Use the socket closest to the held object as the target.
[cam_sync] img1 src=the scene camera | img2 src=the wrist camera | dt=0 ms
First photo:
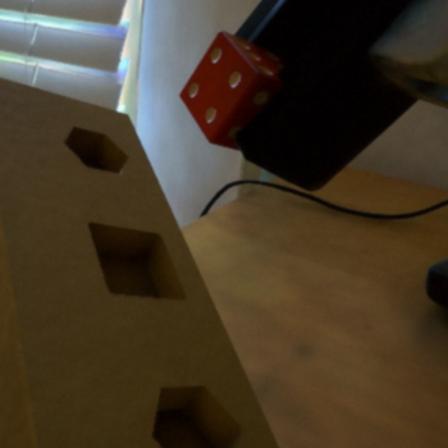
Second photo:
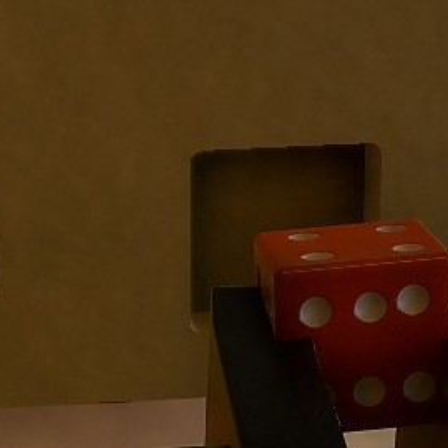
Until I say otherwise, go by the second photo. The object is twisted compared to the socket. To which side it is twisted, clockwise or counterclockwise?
Counterclockwise
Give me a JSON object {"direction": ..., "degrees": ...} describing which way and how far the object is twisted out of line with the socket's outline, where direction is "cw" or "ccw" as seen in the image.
{"direction": "ccw", "degrees": 2.6}
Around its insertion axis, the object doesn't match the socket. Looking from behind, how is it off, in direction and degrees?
Counter-clockwise by 2.6°
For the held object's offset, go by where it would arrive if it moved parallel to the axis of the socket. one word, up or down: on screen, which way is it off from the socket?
up
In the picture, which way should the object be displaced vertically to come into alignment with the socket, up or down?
Down
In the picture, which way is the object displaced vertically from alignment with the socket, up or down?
Up
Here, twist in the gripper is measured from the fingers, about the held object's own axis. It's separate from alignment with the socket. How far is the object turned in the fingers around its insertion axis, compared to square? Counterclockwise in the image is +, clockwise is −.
5.5°
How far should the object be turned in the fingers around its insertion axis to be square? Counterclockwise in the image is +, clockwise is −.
-5.5°
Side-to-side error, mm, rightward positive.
-2 mm
